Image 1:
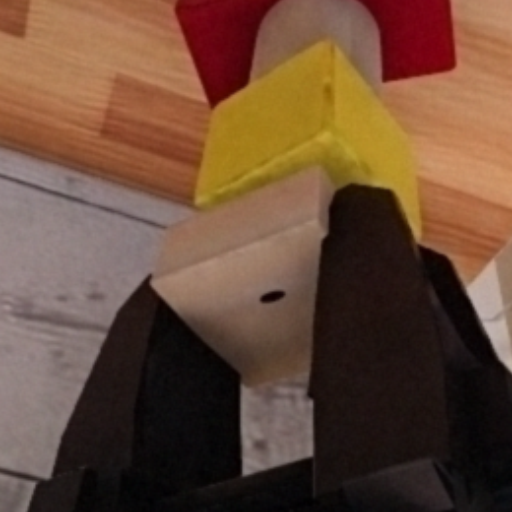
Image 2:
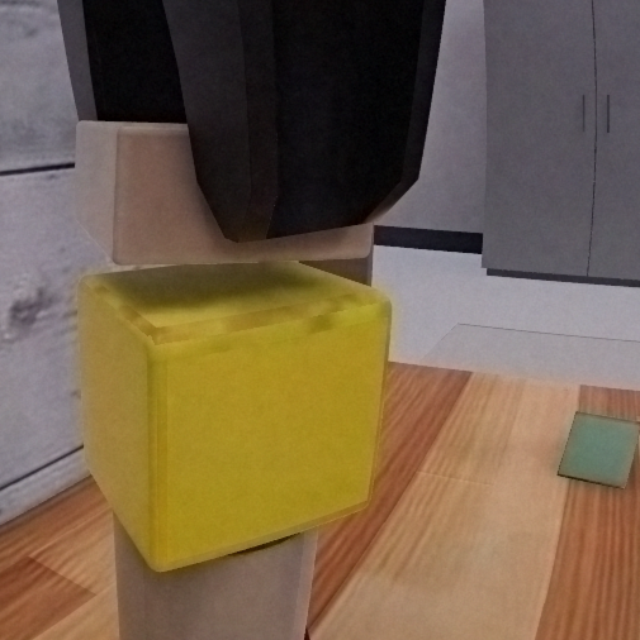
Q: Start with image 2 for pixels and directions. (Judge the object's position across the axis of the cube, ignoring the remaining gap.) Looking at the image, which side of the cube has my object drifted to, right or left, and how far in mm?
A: Left, 2.4 mm

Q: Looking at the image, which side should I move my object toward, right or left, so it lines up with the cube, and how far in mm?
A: Right, 2.4 mm

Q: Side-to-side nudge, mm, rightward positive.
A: 2.4 mm

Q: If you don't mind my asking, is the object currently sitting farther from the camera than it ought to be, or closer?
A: farther

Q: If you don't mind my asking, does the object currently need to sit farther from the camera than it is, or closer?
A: closer

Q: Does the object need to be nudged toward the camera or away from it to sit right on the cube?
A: Toward it

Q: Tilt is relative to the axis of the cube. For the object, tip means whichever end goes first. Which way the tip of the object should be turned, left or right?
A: It should be turned to the right.

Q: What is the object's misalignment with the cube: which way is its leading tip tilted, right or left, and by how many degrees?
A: Left, 3.1 degrees
